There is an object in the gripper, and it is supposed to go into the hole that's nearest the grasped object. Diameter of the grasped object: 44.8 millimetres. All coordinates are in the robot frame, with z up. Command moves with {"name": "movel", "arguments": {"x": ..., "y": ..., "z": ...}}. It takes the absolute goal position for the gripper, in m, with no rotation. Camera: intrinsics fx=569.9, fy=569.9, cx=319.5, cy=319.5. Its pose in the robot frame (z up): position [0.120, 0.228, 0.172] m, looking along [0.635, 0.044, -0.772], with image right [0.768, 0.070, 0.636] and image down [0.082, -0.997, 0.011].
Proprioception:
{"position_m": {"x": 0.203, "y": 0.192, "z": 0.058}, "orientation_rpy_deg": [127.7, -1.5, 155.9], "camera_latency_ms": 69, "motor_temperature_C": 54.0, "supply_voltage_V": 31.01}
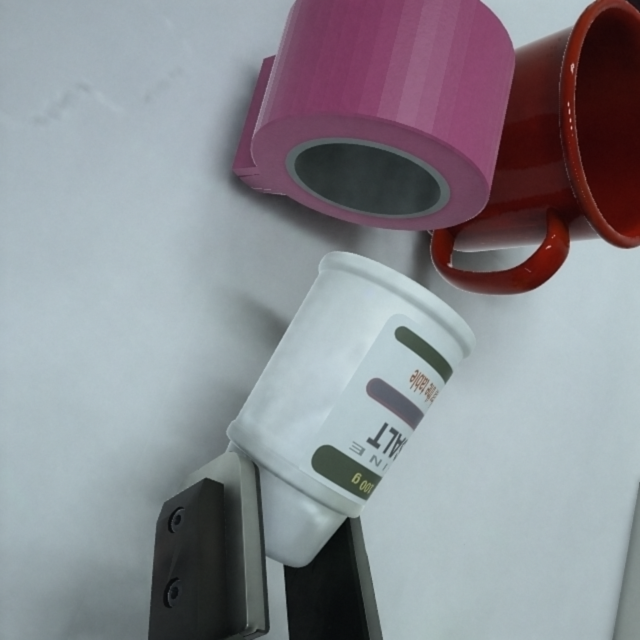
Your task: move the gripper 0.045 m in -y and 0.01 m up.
{"name": "movel", "arguments": {"x": 0.203, "y": 0.147, "z": 0.068}}
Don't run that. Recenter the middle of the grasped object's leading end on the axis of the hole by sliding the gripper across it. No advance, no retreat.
{"name": "movel", "arguments": {"x": 0.204, "y": 0.192, "z": 0.032}}
